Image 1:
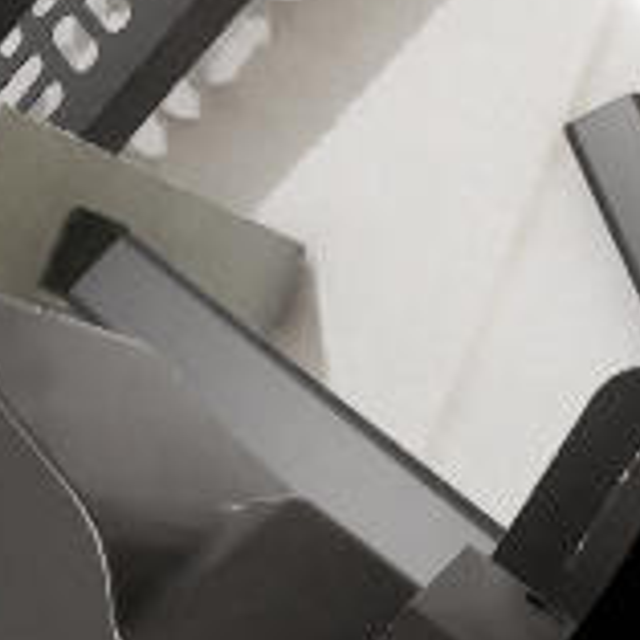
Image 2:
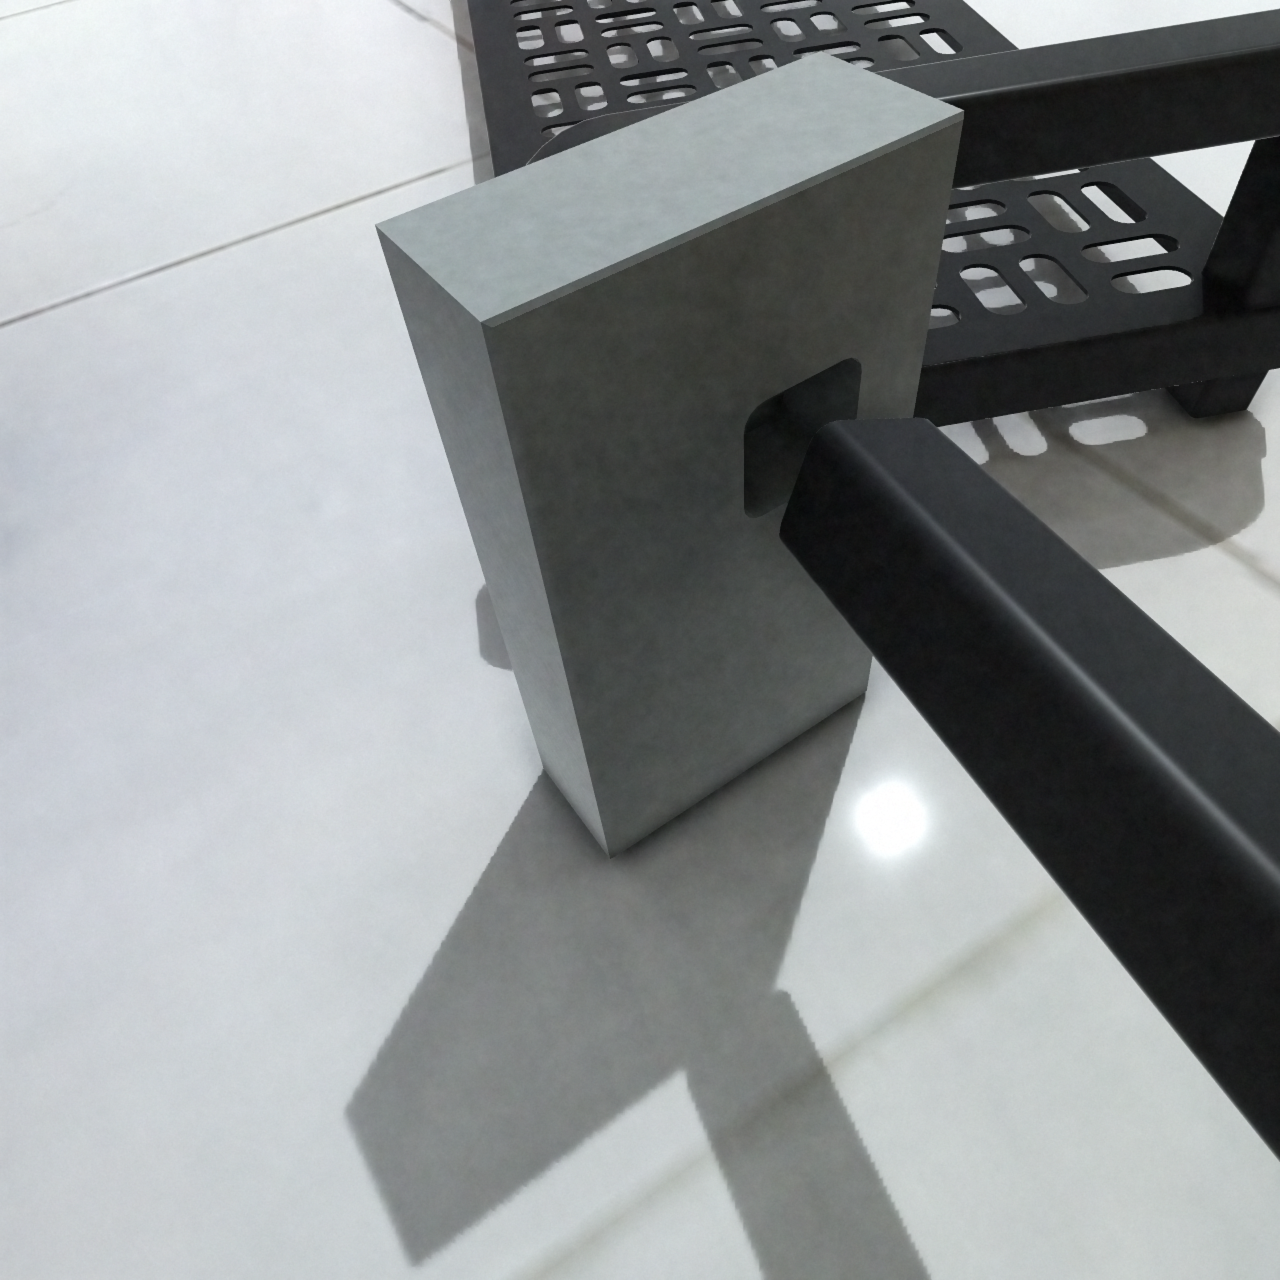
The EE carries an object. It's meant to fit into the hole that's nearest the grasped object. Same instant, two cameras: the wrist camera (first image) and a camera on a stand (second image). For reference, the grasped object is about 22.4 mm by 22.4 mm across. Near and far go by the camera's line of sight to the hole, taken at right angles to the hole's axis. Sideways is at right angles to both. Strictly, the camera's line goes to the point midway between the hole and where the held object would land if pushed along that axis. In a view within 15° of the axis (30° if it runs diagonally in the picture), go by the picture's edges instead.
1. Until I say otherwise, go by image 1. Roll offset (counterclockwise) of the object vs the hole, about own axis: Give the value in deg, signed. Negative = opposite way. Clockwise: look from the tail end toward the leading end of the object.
-19

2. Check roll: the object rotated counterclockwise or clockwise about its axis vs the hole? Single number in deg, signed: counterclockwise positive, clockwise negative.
-19

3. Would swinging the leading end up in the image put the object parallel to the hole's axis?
No

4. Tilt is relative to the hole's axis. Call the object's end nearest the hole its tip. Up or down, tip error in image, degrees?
Up 11°

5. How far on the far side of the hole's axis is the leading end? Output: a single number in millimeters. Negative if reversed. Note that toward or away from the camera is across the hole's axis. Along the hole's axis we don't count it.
-2.3

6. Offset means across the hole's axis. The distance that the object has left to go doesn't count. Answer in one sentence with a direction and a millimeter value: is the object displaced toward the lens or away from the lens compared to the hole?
It is displaced 2.3 mm toward the lens.

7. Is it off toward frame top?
No

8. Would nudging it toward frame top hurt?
No

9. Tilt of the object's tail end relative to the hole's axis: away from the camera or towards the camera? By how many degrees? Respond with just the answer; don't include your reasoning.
2° towards
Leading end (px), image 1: x=116, y=286
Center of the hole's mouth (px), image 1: x=86, y=261
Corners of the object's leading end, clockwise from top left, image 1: x=127, y=226, x=169, y=274, x=106, y=343, x=59, y=299
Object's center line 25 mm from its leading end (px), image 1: x=180, y=341
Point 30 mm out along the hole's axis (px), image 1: x=173, y=301
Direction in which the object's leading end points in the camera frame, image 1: [-0.64, -0.41, 0.66]
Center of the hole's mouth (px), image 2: x=801, y=440
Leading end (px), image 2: x=853, y=481
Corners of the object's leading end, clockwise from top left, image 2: x=815, y=418, x=938, y=414, x=885, y=534, x=770, y=545
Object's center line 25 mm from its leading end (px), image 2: x=949, y=582
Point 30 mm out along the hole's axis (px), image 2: x=934, y=542
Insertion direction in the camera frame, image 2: [-0.56, -0.61, 0.56]
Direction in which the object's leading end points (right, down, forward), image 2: [-0.38, -0.66, 0.65]
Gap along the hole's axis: 14.5 mm
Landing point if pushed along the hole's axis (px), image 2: x=792, y=434
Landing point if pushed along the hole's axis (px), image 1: x=75, y=267
